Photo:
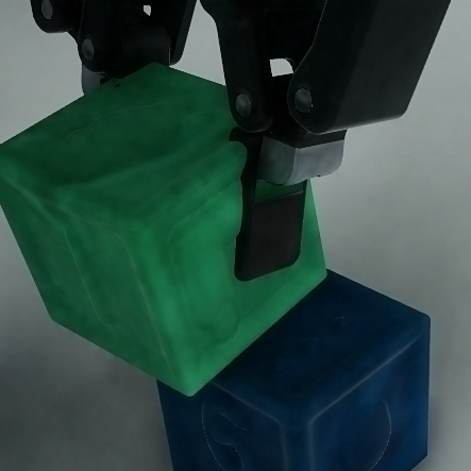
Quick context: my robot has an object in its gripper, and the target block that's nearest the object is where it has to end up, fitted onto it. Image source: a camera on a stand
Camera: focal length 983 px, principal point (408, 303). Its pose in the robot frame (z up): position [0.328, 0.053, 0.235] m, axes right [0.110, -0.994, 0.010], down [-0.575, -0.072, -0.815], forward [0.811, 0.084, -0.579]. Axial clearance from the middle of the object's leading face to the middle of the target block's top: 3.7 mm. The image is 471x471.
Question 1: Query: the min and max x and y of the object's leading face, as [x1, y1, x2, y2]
[49, 216, 330, 401]

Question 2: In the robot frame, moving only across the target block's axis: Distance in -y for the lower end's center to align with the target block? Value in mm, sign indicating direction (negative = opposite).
27.9

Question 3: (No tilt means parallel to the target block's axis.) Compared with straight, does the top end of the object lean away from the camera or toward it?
toward

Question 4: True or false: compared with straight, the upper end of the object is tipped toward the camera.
True

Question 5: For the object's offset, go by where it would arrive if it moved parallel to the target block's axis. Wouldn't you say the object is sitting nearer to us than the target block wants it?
No

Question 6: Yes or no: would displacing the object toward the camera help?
Yes

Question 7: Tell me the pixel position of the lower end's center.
(191, 299)

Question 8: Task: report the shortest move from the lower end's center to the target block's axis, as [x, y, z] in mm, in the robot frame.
[-2.2, -27.9, 0.0]

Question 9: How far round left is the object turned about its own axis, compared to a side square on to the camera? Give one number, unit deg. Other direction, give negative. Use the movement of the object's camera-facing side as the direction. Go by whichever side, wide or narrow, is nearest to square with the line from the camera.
-34

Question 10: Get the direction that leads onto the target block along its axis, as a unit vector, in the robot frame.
[0.00, 0.00, -1.00]

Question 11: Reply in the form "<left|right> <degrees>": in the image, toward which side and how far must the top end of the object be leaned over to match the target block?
right 6

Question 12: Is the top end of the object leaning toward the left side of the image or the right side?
Left side

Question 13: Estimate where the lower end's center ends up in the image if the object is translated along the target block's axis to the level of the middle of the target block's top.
(192, 310)

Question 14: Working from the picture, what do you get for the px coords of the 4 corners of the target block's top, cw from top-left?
(144, 331), (288, 246), (433, 314), (294, 419)

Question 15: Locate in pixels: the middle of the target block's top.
(291, 322)

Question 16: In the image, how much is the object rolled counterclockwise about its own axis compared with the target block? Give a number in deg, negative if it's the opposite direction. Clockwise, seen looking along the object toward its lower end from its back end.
2

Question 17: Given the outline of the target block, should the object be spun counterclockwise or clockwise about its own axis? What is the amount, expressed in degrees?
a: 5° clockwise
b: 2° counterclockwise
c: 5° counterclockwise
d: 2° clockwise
d
